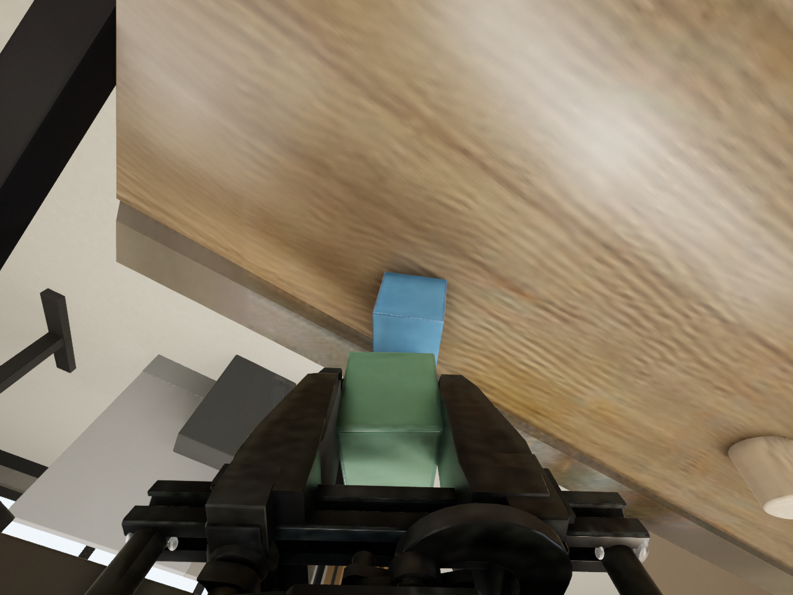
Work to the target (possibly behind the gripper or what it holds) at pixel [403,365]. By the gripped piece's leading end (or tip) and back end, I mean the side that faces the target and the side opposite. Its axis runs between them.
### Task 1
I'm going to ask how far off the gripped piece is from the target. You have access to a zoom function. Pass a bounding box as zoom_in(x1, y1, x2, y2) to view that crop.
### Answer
zoom_in(280, 240, 600, 560)
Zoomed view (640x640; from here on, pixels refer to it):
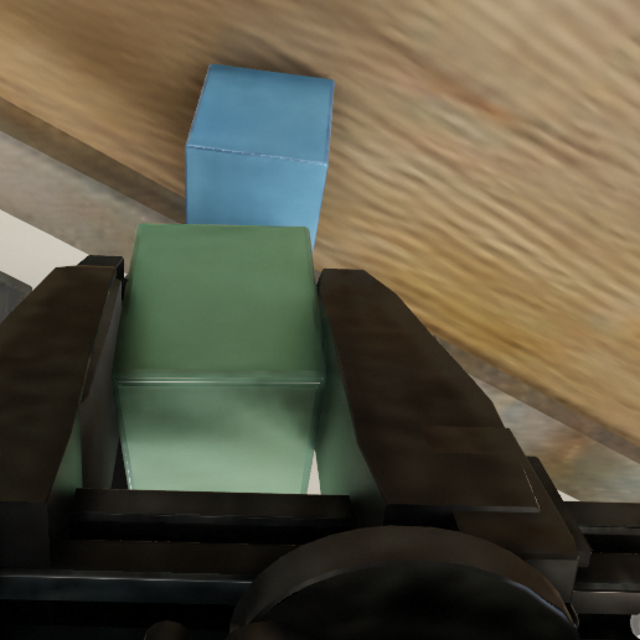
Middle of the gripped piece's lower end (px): (222, 331)
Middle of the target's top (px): (247, 250)
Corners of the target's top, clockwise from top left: (183, 142), (331, 164), (299, 335), (184, 315)
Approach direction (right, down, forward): [0.17, -0.61, 0.77]
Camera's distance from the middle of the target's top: 15.3 cm
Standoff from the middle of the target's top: 23 mm
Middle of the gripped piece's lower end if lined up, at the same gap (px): (230, 339)
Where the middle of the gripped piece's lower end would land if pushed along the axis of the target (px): (240, 242)
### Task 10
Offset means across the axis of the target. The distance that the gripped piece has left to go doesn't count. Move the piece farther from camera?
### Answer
Yes
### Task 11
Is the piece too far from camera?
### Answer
No
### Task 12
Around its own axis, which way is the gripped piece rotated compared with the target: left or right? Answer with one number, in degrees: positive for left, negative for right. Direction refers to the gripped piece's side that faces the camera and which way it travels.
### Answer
2
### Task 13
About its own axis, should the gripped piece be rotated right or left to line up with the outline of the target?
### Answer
Right
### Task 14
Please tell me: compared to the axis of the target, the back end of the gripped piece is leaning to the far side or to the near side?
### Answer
Near side
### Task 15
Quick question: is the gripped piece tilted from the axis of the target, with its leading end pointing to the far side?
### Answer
Yes
